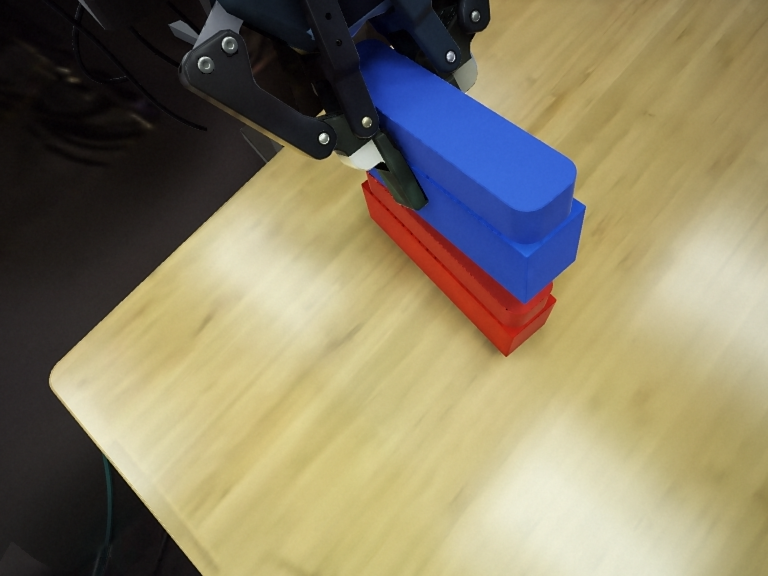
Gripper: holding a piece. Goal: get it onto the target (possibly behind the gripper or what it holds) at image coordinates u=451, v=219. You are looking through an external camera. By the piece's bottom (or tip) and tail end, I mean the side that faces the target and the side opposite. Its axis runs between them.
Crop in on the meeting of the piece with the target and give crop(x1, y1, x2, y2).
crop(300, 20, 670, 390)
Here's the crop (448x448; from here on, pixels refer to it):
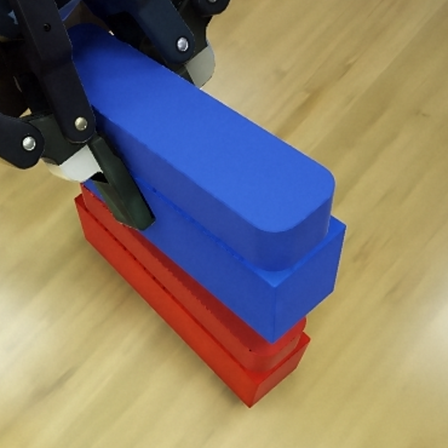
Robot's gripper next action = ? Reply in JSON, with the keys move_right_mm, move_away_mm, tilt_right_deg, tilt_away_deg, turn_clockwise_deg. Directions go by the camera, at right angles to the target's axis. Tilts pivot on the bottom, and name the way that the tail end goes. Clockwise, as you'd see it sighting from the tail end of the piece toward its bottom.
{"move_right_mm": 0.2, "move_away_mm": 0.1, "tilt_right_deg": 5, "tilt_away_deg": -6, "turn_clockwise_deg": 1}
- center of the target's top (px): [183, 241]
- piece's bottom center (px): [183, 221]
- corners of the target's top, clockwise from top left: [69, 174], [117, 138], [316, 319], [263, 365]
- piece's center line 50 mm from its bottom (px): [167, 129]
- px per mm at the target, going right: 2.4
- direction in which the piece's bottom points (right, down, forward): [0.21, 0.48, 0.85]
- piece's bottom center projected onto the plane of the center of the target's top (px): [183, 241]
